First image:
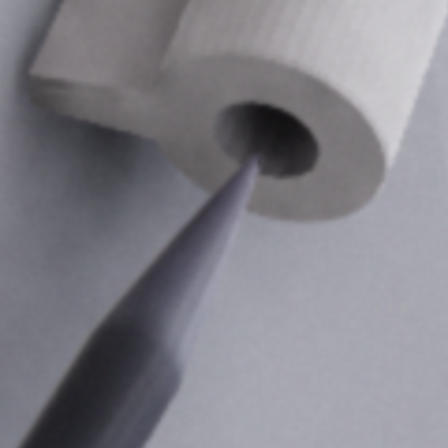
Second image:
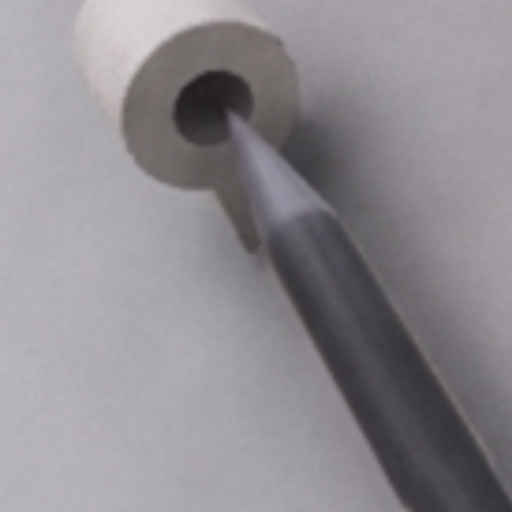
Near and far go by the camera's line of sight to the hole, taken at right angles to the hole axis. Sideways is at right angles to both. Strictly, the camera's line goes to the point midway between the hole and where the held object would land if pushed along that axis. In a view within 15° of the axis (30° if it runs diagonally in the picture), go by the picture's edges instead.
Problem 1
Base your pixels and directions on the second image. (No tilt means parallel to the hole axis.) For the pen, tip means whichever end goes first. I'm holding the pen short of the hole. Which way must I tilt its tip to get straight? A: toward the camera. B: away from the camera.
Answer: B

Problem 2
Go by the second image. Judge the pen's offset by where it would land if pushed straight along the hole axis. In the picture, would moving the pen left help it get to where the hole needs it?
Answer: Yes

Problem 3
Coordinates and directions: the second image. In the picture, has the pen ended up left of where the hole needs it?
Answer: No

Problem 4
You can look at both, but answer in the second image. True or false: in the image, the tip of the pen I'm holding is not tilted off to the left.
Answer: True

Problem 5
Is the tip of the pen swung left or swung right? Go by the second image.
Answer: It's swung right.

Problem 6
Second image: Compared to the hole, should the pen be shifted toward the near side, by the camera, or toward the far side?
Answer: Toward the near side, 1.0 mm.

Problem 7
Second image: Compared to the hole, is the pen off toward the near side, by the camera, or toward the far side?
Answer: Toward the far side, 1.0 mm.

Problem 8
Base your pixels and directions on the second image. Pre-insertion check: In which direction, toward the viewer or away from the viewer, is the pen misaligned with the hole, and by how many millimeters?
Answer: Away from the viewer, 1.0 mm
